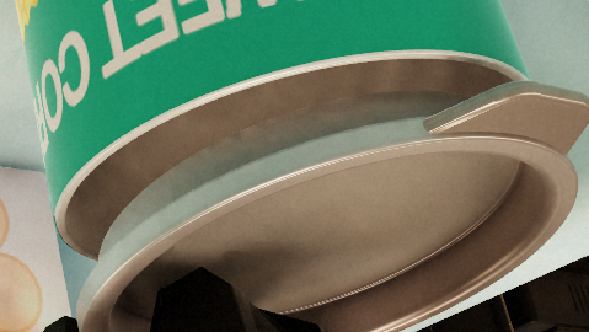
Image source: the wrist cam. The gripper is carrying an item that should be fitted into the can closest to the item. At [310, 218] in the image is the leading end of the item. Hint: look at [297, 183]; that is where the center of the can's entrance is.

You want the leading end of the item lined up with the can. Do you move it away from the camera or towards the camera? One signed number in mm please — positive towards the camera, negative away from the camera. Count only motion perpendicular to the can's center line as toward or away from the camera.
+4
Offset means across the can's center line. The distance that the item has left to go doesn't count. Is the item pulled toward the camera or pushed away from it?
pushed
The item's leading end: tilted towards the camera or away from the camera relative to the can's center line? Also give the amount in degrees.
5 degrees away
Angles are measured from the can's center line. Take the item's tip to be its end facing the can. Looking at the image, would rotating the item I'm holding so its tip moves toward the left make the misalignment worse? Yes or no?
Yes
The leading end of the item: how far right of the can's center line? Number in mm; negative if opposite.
0
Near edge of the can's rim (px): [269, 81]
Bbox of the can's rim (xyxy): [65, 59, 525, 268]
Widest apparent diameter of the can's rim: 476 px
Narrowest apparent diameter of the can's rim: 172 px
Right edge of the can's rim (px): [526, 119]
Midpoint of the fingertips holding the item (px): [164, 317]
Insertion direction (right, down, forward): [-0.23, -0.91, 0.36]
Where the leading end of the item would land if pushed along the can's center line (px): [303, 191]
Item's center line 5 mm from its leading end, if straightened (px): [320, 255]
